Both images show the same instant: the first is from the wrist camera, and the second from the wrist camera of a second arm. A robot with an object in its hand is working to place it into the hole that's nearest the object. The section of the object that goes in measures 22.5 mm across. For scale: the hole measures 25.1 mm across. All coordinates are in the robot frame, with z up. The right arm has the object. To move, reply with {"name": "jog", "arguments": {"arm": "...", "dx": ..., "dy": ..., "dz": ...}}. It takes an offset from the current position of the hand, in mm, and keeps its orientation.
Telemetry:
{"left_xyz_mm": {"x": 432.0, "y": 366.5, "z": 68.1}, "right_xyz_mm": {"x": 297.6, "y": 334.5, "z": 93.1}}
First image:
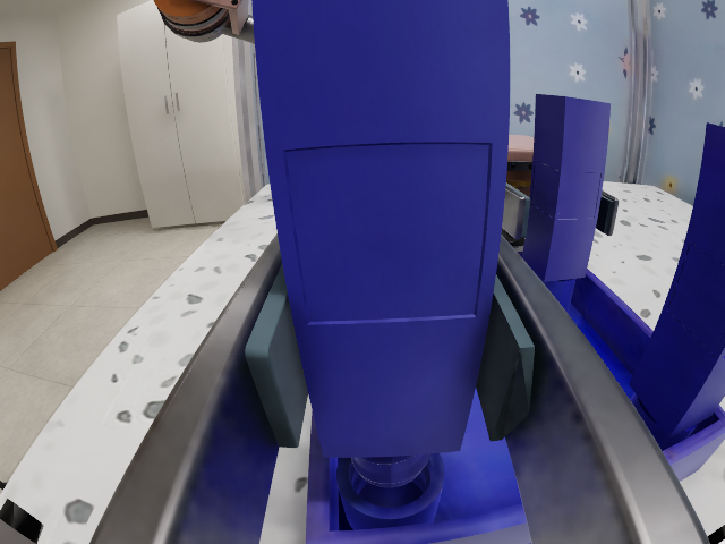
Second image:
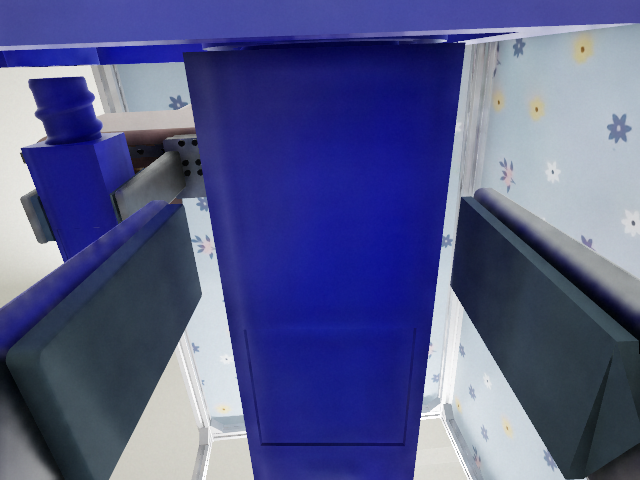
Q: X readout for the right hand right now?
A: 297.6 mm
